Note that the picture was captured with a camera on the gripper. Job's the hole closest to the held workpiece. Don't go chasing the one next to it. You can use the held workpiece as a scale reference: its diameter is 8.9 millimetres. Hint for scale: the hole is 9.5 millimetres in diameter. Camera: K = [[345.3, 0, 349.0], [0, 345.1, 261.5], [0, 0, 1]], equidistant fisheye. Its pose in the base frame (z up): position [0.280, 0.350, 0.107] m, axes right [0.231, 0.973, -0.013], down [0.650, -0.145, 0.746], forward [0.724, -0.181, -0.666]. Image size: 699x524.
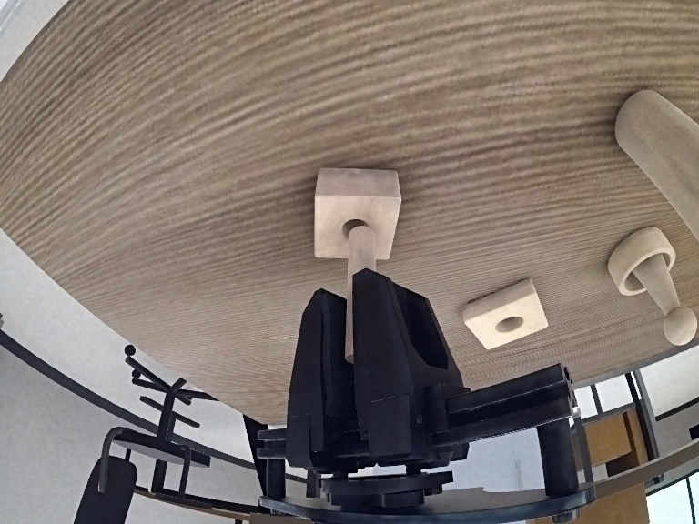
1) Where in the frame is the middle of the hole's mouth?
(355, 230)

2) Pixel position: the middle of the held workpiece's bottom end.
(362, 233)

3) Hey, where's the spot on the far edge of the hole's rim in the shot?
(356, 240)

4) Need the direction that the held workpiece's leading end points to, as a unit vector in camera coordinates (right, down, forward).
[0.03, -0.79, 0.61]

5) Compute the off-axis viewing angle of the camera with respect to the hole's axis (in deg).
43

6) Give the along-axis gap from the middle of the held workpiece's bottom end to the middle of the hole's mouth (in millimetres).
1.6

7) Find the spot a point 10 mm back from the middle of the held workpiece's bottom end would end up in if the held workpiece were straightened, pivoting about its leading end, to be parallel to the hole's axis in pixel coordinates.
(362, 254)

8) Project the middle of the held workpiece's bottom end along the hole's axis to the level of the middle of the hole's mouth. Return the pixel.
(361, 230)

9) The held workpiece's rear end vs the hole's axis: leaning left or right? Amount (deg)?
1° left

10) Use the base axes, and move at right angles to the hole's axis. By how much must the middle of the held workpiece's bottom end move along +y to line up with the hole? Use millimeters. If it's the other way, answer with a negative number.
-2.1

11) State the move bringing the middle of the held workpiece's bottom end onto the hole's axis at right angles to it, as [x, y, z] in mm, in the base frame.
[-0.4, -2.1, 0.0]

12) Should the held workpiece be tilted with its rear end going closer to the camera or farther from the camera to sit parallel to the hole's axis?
closer

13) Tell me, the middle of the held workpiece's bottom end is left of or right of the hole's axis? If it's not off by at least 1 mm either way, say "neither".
right

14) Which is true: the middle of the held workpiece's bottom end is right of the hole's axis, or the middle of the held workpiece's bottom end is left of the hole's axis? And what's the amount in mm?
2.1 mm right

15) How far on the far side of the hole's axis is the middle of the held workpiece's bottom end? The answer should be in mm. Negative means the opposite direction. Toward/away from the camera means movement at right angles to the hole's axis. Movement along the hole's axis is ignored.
-0.1

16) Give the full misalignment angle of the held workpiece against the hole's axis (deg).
4
